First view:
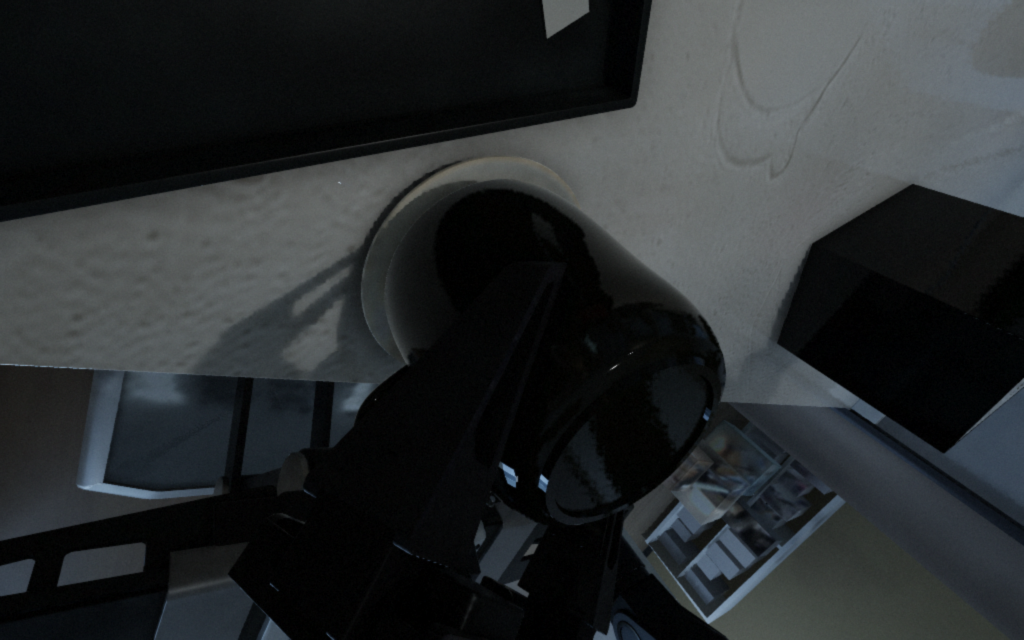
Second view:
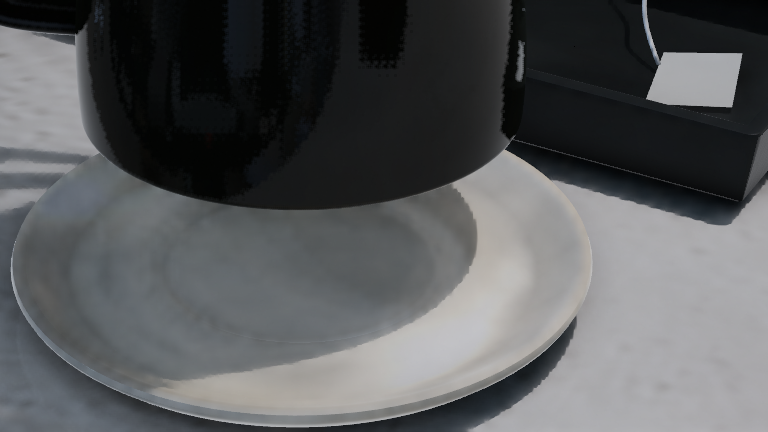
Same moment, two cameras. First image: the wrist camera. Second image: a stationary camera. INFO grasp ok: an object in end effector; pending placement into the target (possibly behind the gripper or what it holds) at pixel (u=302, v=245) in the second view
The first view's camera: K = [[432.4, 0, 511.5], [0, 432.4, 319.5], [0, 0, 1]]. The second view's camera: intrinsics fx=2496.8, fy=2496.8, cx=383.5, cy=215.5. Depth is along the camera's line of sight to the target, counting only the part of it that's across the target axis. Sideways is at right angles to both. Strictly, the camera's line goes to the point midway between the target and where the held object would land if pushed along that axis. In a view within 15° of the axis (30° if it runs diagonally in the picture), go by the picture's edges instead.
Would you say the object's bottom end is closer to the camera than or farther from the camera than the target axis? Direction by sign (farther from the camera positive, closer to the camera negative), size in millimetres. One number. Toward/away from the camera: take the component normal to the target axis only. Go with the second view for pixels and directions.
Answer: 16
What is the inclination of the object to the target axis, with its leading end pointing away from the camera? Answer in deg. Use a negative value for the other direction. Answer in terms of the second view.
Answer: -3
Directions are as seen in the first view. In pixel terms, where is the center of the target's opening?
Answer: x=486, y=280
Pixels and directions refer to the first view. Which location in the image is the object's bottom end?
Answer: x=491, y=285
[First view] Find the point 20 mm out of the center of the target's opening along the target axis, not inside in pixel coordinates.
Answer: x=506, y=302
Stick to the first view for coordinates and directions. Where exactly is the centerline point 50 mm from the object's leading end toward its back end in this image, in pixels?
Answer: x=553, y=355
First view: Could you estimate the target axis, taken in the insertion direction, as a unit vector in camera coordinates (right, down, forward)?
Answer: [-0.47, -0.55, 0.68]
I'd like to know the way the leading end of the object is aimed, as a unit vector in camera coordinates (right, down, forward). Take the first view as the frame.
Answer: [-0.45, -0.52, 0.73]
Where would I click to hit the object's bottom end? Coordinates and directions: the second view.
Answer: x=302, y=110
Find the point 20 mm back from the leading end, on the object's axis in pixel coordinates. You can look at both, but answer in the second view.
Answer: x=301, y=18
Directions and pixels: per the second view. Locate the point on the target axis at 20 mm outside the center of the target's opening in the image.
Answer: x=301, y=158
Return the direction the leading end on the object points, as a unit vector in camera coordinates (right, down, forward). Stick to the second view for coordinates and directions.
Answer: [-0.01, 0.88, 0.47]
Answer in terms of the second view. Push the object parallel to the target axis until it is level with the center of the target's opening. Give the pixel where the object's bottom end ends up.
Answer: x=303, y=205
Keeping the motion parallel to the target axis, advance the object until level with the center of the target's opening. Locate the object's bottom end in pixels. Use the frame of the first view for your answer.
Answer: x=469, y=260
